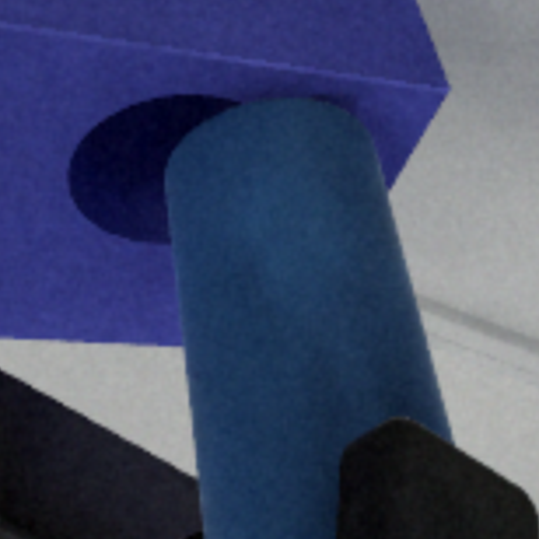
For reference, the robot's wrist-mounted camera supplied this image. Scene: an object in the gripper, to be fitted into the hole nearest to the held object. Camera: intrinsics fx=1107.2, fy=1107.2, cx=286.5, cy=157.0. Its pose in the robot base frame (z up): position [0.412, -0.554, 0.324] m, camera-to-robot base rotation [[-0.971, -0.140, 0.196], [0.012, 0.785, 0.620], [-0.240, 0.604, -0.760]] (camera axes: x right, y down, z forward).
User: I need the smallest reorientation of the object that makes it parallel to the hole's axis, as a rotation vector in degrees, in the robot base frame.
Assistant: [3, 0, 2]
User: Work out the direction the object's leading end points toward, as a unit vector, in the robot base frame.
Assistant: [0.38, -0.22, -0.90]
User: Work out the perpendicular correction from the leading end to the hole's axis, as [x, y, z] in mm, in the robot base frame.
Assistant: [11.5, 1.1, 4.8]
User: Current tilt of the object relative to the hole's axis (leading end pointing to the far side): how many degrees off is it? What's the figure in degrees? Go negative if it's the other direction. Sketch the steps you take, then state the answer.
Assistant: Leading end at (270, 167)
30 mm back along its center line: (307, 358)
If it were straight, that would be at (310, 350)
The difference has a component of 8.2 px to the far side
At about 4.4 px/mm, that's 8.2 / 4.4 = 1.9 mm
Its back end leans asin(1.9 / 30) = 4° that way, so its leading end points to the near side
=> -4
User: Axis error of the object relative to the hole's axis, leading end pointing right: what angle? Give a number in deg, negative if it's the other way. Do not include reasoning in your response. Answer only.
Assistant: 1
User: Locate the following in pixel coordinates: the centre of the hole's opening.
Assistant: (180, 174)
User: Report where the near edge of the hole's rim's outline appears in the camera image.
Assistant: (162, 96)
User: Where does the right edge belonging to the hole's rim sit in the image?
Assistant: (288, 155)
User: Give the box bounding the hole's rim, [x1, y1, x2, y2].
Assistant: [67, 94, 288, 243]
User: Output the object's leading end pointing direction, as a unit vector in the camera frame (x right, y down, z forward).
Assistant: [-0.16, -0.77, 0.62]
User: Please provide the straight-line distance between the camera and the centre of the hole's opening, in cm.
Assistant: 15.4 cm
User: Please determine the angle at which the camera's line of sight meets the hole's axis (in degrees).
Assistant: 48
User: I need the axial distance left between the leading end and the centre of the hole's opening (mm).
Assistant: 1.6
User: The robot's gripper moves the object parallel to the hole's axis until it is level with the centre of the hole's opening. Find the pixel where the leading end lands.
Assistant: (268, 158)
